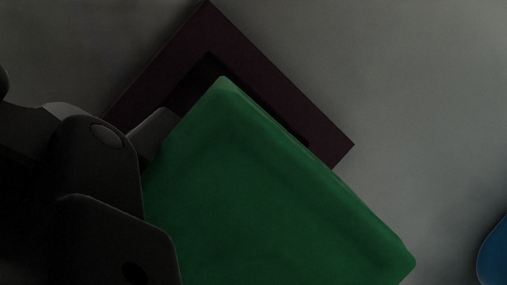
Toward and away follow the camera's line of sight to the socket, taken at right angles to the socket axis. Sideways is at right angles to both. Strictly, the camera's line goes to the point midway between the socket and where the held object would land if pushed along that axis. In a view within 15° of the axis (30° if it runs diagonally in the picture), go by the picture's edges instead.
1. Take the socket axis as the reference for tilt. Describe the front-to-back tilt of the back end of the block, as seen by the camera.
Leaning toward the camera
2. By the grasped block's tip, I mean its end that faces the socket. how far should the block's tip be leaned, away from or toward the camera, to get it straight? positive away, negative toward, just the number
-8.0°
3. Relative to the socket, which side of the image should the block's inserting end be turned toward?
Left
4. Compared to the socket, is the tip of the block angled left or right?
Right.
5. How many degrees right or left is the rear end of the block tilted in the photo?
8.4° left.
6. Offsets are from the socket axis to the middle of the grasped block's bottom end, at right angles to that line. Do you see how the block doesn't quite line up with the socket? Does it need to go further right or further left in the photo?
It needs to go further right.
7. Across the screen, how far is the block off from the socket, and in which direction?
1.5 mm to the left
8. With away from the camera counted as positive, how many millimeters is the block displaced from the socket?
2.1 mm
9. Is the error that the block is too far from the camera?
Yes
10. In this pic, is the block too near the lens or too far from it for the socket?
Too far
